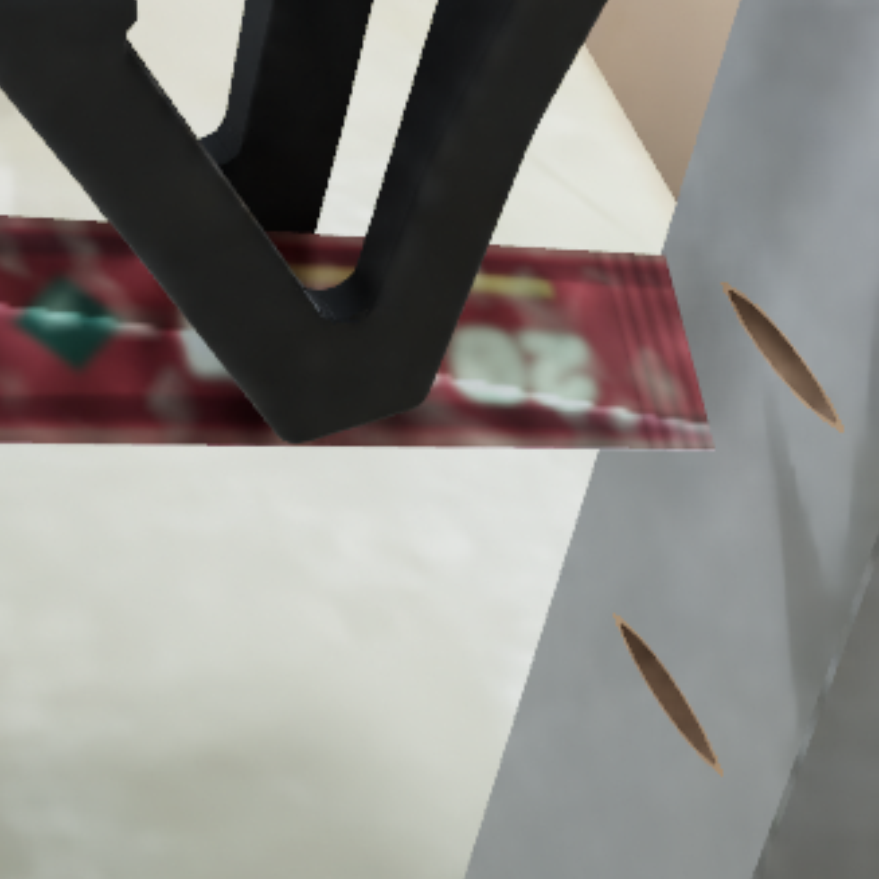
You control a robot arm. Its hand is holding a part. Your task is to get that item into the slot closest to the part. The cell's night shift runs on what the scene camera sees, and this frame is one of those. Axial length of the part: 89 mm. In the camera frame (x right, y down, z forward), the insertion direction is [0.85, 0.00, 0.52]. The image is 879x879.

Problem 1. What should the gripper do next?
It's lined up and straight, so slide it straight in.
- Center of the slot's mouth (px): (781, 355)
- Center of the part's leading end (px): (692, 351)
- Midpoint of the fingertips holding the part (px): (293, 349)
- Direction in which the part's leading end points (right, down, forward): [0.85, 0.01, 0.53]
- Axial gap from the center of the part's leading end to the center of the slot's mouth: 10.7 mm
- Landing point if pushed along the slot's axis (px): (780, 353)
